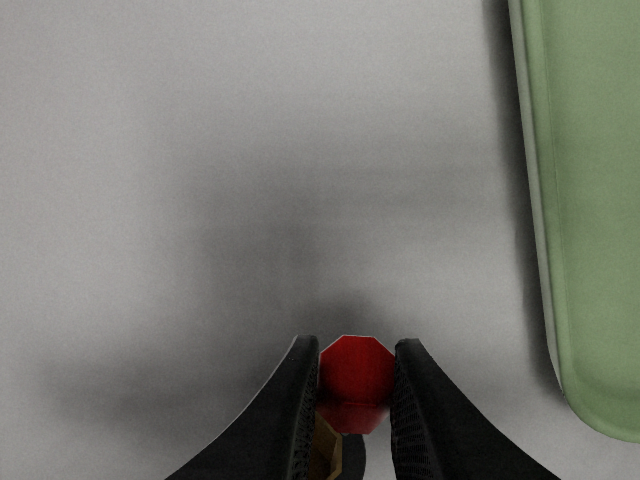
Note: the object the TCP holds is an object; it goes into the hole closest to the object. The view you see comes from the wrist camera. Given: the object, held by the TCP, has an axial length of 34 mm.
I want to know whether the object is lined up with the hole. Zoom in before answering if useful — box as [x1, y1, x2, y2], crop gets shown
[180, 210, 450, 480]
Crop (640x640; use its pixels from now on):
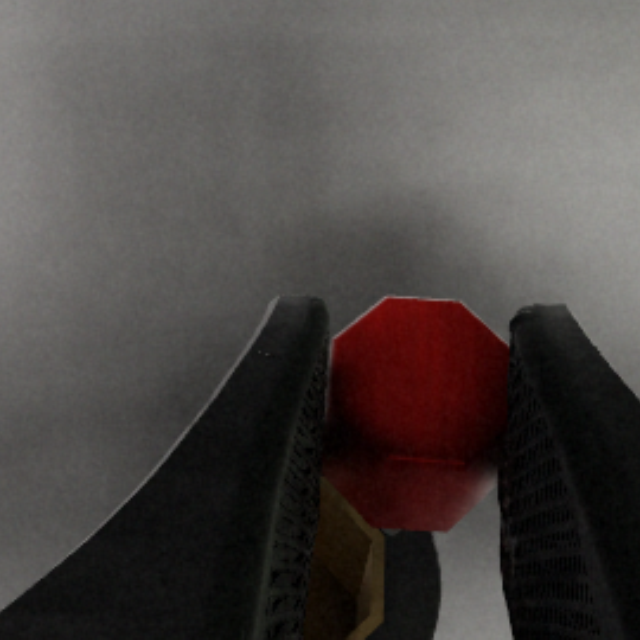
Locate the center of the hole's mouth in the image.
x=283, y=570
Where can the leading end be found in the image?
x=390, y=526
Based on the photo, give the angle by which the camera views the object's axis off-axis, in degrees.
22
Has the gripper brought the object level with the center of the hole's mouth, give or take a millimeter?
No
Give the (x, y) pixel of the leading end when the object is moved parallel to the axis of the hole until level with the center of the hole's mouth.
x=377, y=575
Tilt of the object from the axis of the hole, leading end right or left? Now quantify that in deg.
1° right
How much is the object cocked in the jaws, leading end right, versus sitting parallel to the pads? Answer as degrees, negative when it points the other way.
-3
